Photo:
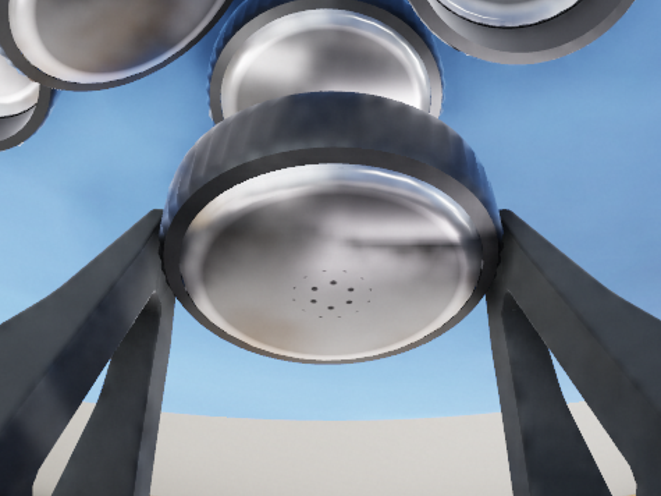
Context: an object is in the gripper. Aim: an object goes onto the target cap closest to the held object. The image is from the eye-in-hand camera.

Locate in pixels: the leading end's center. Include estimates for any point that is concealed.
x=330, y=223
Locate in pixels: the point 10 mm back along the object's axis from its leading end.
x=331, y=265
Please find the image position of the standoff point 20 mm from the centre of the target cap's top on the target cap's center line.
x=327, y=169
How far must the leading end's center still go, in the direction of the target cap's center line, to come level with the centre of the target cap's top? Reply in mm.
37.5 mm
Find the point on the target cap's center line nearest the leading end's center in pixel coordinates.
x=328, y=230
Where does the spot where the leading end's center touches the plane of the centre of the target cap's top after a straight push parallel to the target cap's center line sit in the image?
x=327, y=106
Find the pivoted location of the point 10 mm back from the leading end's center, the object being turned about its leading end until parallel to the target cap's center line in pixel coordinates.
x=331, y=265
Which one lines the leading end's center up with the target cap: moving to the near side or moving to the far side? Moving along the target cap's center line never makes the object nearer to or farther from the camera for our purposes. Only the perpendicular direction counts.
far side
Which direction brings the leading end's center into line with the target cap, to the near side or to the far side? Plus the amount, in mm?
1.9 mm to the far side
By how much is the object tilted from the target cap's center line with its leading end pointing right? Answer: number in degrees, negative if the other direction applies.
0
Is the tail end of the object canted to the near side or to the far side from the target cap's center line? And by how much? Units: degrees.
1° to the far side
